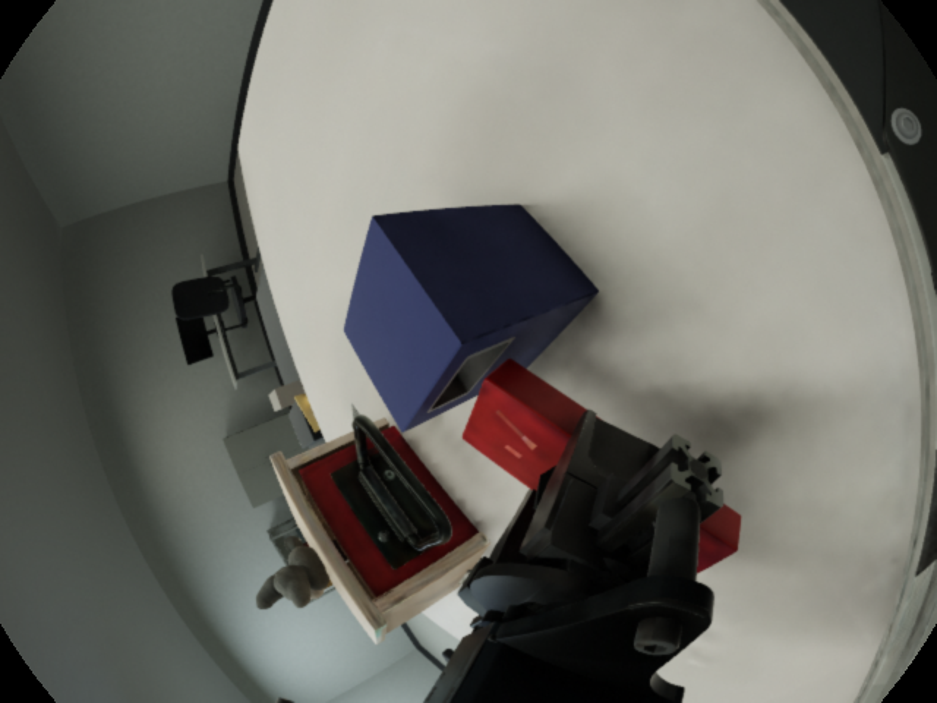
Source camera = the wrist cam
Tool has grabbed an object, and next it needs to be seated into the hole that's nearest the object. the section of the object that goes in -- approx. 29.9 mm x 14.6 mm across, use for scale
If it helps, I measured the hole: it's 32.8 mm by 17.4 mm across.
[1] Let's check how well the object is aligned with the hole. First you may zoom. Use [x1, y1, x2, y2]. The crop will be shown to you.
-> [410, 310, 620, 520]
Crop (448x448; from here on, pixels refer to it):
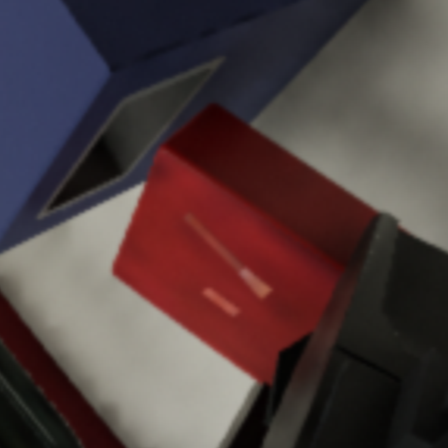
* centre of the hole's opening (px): (123, 144)
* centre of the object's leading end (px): (156, 188)
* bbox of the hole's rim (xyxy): [43, 65, 215, 213]
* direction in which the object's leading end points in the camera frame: [-0.78, -0.55, 0.31]
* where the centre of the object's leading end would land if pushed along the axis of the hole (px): (128, 146)
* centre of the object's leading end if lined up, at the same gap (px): (152, 187)
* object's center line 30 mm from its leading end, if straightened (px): (272, 354)
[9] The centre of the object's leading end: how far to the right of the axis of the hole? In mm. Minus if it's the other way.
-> 0.3
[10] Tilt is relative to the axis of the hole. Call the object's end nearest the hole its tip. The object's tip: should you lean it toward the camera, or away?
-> toward
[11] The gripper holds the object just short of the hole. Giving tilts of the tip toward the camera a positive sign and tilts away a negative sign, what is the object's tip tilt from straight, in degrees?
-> -3°
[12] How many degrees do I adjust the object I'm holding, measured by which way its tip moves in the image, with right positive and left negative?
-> 19°
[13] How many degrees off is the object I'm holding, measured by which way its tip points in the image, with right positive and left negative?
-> -19°
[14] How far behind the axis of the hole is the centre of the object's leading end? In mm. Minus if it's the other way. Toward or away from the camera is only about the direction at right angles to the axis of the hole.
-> 2.6
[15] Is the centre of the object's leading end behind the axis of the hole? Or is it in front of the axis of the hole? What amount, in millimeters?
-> behind, 2.6 mm
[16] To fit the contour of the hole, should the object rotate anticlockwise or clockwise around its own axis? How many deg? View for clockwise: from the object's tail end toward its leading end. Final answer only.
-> anticlockwise, 4°
